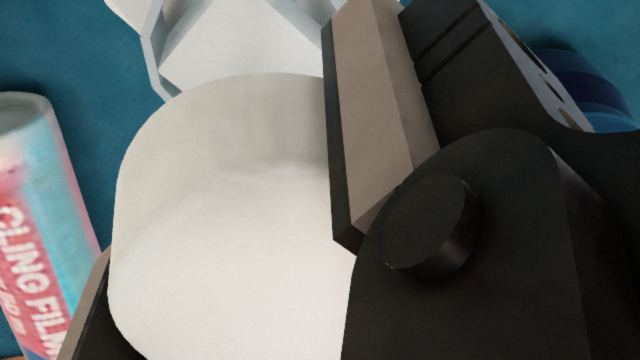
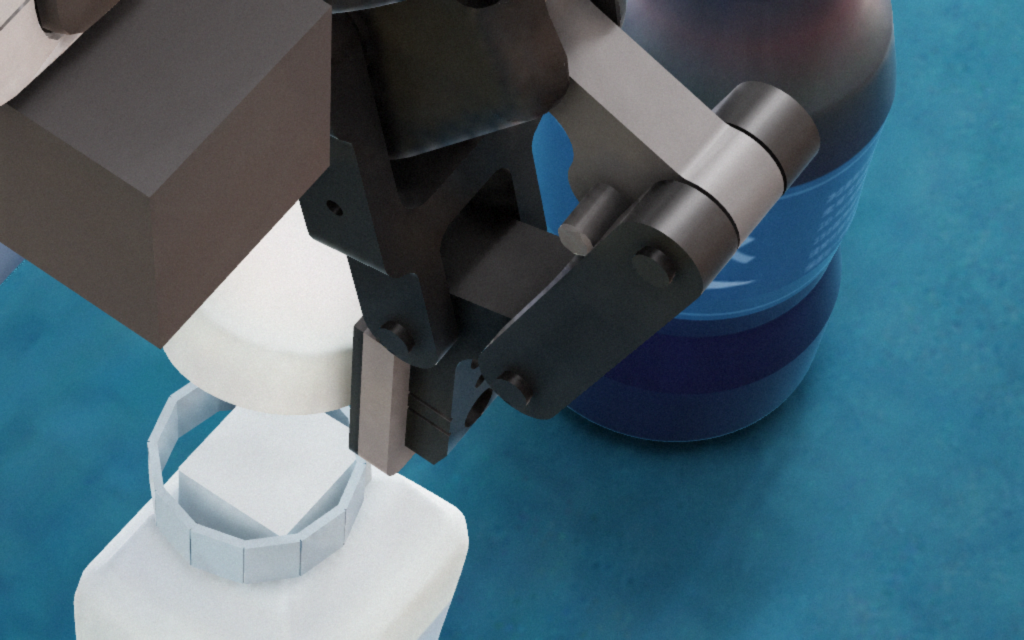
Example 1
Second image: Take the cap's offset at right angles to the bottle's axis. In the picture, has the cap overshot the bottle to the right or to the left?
It has overshot to the right.
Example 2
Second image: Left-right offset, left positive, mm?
-3.4 mm
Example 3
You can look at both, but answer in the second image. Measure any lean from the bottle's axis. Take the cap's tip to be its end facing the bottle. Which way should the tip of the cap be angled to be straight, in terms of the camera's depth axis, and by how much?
Away from the camera, 7.0°
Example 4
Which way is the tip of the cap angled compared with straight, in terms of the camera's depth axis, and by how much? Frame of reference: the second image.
Toward the camera, 7.0°
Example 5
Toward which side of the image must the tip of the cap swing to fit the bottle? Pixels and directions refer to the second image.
Right
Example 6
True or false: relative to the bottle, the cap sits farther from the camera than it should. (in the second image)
True
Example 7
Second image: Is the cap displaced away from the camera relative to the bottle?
Yes
